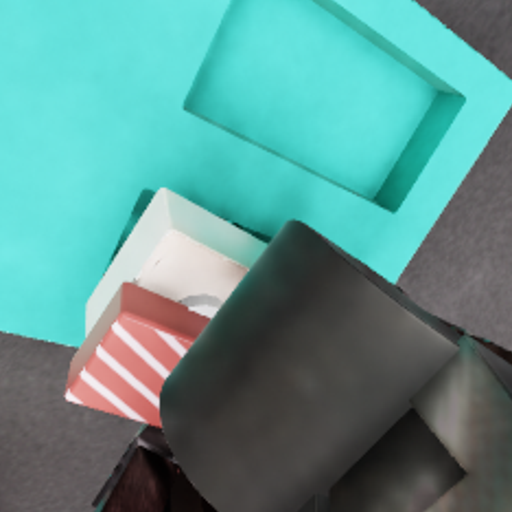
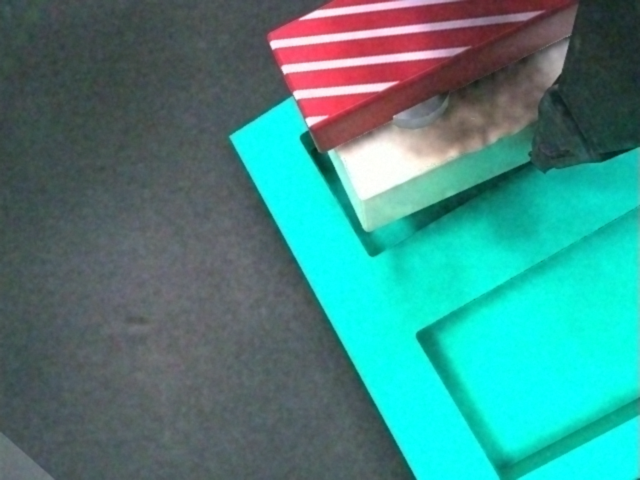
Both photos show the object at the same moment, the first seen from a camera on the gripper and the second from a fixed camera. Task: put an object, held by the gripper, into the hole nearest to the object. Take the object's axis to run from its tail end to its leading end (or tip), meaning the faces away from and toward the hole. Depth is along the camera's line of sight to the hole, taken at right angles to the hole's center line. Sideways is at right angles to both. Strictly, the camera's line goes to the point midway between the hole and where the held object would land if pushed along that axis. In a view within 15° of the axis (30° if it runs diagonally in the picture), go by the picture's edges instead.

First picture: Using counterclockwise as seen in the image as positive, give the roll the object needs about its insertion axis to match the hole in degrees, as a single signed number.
6

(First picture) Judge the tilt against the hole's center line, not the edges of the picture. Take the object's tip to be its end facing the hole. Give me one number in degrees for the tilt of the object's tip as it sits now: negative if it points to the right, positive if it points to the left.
-7°

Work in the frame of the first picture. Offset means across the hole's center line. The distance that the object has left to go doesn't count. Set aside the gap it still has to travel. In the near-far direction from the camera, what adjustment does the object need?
Move it farther from the camera.

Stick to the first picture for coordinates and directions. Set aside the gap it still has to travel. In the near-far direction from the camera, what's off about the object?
It's too near the camera.

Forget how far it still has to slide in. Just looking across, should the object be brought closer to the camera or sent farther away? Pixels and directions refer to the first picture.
farther away
